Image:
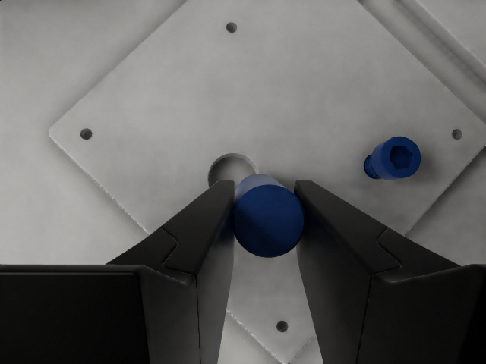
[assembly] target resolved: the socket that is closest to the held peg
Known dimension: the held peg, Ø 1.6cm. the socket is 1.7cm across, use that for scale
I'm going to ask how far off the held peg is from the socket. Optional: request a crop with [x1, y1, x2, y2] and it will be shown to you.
[170, 140, 320, 290]
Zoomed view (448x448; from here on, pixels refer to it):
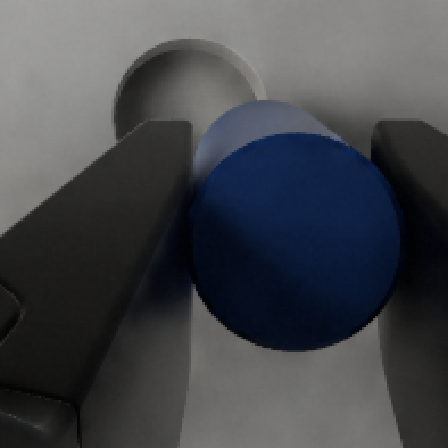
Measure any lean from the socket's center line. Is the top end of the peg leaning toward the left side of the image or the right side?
Left side
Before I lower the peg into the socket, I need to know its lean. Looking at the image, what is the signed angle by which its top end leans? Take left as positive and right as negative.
4°
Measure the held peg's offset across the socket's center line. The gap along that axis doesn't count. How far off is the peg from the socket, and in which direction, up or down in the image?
6.7 mm down
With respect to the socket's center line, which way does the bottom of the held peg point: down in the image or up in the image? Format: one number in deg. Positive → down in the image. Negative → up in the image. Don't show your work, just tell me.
-9
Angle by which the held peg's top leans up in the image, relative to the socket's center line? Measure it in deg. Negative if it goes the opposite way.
-9
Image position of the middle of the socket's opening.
[190, 114]
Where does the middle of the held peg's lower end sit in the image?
[265, 172]
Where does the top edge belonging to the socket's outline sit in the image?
[191, 38]
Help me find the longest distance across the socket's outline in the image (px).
154
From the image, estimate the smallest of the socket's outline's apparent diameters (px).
151
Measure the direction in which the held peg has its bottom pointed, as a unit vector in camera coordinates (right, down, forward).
[-0.01, -0.07, 1.00]
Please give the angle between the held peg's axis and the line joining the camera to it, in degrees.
6
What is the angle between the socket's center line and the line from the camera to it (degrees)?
7
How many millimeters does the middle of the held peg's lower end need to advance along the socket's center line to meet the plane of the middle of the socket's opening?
Unclear from nearly end-on: about 0 to 9 mm. A side view would help.
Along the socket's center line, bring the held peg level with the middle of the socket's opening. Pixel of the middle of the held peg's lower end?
[262, 174]
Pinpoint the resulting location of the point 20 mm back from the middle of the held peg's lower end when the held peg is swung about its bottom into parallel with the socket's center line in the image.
[289, 160]
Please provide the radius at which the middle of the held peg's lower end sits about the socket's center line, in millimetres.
10.4
